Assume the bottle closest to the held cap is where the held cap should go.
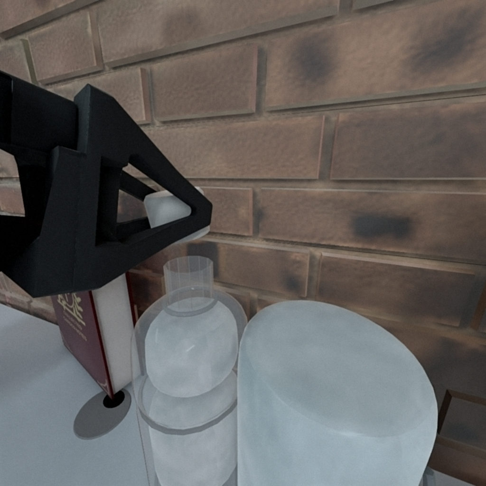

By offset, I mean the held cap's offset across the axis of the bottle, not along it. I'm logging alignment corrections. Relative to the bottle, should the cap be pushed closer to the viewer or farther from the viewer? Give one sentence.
It should be pushed closer to the viewer.
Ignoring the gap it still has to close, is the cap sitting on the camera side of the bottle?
No
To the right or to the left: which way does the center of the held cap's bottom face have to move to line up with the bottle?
right
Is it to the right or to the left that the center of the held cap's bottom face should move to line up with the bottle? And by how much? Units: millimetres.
2 mm right
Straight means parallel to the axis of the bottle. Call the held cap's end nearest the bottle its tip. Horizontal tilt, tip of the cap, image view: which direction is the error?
Right
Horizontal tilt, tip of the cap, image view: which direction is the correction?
Left
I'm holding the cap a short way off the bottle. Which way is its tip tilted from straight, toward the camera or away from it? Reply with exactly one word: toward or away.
away
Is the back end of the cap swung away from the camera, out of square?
No
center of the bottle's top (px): [188, 263]
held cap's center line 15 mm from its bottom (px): [178, 212]
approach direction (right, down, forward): [-0.01, 0.96, 0.28]
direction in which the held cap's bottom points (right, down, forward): [0.12, 0.91, 0.39]
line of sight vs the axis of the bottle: 69°
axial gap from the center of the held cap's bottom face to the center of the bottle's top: 18 mm
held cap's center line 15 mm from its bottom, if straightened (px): [181, 212]
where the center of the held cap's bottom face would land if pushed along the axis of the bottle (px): [184, 258]
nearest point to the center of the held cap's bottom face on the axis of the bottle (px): [186, 237]
